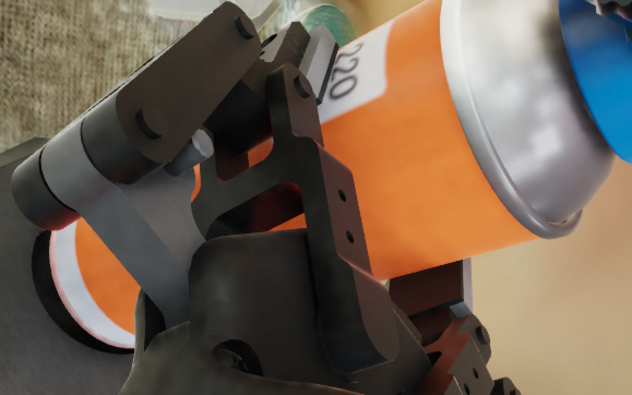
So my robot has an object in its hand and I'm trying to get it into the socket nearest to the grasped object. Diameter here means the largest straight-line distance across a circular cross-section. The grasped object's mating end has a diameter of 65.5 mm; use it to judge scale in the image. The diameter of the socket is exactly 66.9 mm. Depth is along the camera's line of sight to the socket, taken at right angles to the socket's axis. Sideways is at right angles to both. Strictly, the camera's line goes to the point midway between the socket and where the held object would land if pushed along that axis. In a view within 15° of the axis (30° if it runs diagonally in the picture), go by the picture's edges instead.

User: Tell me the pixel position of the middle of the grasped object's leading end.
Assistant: (122, 265)
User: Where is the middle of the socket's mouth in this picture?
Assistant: (114, 273)
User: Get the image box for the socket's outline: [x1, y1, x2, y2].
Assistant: [31, 197, 188, 353]
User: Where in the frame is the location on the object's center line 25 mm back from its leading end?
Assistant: (162, 249)
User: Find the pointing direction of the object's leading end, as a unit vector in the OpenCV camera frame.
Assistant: [-0.69, 0.25, 0.68]
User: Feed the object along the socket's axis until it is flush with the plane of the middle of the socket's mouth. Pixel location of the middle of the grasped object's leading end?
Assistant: (114, 272)
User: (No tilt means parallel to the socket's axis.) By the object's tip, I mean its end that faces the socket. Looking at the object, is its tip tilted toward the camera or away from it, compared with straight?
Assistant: toward
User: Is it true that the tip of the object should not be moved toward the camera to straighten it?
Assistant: Yes
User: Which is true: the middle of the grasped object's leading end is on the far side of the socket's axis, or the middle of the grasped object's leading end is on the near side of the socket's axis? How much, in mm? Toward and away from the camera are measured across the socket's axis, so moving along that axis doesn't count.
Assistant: 0 mm
